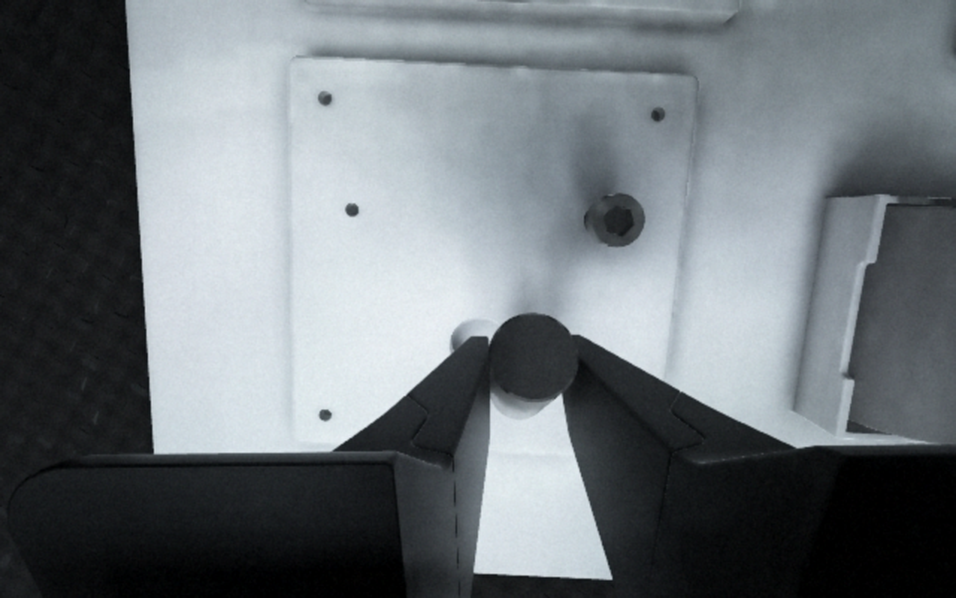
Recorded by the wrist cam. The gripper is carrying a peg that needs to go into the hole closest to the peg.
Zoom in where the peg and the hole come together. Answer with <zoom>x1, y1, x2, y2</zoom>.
<zoom>260, 148, 710, 598</zoom>
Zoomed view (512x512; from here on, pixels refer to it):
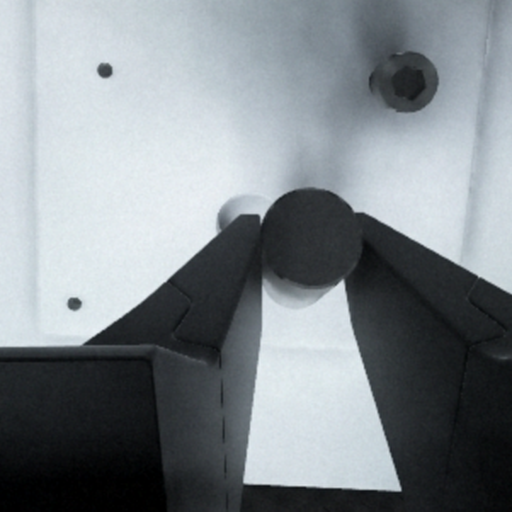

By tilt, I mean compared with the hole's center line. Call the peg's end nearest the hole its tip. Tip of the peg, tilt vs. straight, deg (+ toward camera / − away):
-27°

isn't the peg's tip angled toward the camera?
no

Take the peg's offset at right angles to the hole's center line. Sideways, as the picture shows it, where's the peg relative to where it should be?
Too far right

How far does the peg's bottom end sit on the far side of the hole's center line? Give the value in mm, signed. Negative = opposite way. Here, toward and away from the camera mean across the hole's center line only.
+10.6
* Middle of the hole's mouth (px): [249, 225]
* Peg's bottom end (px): [294, 274]
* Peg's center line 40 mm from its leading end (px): [307, 246]
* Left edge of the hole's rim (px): [216, 228]
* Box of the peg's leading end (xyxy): [261, 241, 328, 309]
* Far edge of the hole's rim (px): [253, 257]
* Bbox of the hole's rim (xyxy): [217, 192, 283, 257]
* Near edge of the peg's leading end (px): [290, 241]
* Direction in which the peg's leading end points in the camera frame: [0.03, 0.30, 0.95]
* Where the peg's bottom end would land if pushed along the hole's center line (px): [291, 260]
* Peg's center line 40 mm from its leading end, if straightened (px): [312, 356]
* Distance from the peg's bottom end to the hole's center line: 14.3 mm
